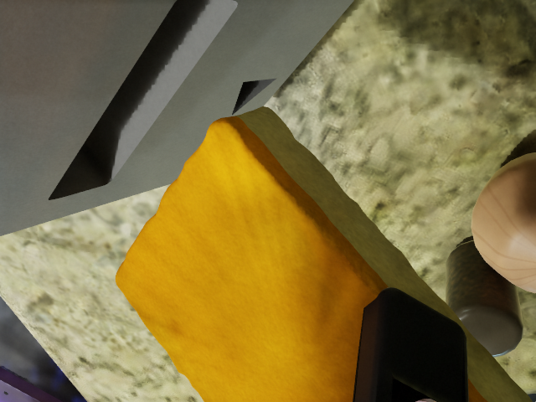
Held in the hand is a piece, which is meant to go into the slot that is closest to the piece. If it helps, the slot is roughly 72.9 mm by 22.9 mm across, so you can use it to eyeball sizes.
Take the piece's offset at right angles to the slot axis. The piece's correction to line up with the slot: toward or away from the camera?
Toward
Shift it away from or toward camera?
Toward
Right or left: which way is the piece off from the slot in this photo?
It's off to the left.
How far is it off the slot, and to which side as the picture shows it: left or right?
4.9 mm to the left
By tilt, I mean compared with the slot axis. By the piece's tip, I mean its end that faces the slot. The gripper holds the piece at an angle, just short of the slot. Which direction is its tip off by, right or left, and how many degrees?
Left, 2.4 degrees
